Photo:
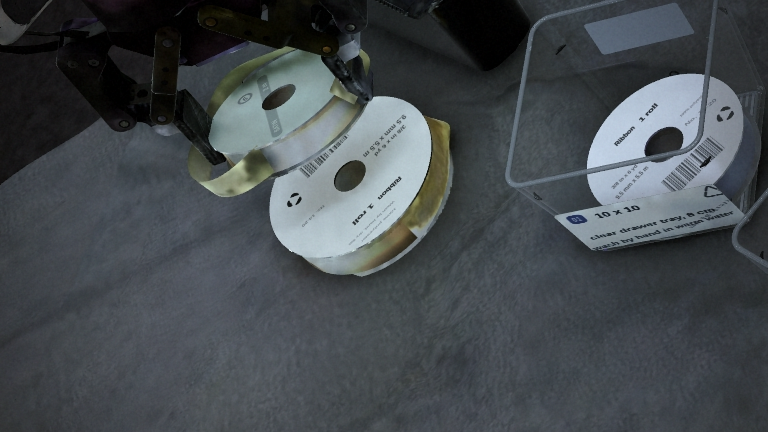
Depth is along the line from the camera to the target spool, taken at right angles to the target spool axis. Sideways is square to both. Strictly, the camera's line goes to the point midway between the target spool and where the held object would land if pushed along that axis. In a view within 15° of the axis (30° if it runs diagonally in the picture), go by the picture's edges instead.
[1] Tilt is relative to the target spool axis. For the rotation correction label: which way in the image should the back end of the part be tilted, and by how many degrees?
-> Left, 8.4°
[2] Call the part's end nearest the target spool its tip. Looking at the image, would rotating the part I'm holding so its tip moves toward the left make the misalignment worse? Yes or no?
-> Yes
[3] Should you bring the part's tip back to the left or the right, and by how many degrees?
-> The right, 8.4°
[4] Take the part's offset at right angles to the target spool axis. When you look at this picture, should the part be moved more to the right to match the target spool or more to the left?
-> right
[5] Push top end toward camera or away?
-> toward
